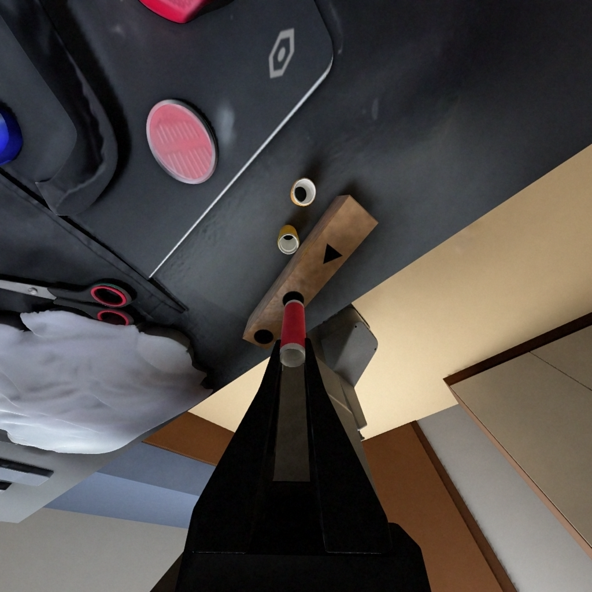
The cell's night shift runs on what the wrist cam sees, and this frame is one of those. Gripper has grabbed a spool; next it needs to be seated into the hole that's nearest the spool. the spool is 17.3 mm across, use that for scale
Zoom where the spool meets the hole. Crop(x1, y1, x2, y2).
crop(230, 240, 350, 360)
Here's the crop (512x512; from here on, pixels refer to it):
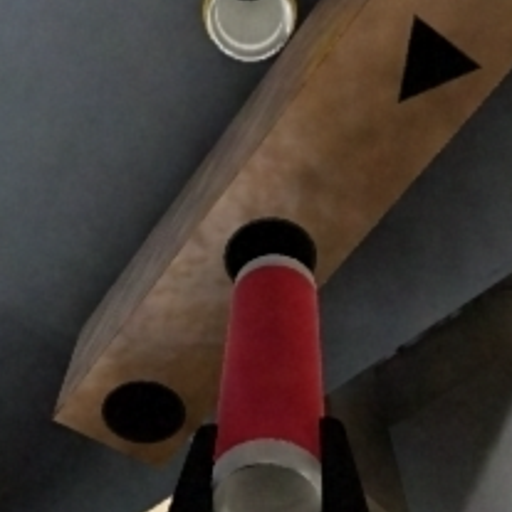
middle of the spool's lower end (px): (275, 288)
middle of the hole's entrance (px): (270, 258)
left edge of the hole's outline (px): (227, 261)
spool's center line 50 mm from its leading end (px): (268, 465)
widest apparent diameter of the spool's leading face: 80 px
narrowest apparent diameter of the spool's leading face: 67 px
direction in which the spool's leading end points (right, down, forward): [0.01, -0.48, 0.88]
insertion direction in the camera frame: [-0.05, -0.48, 0.88]
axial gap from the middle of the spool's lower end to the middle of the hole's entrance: 30.4 mm
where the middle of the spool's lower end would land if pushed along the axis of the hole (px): (270, 222)
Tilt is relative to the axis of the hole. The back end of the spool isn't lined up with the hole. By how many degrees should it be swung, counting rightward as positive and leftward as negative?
+3°
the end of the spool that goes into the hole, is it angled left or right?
right
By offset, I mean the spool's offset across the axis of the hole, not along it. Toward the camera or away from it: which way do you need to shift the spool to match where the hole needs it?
Away
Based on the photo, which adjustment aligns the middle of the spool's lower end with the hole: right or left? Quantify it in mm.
left, 0.6 mm
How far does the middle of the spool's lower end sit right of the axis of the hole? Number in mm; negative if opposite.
0.6
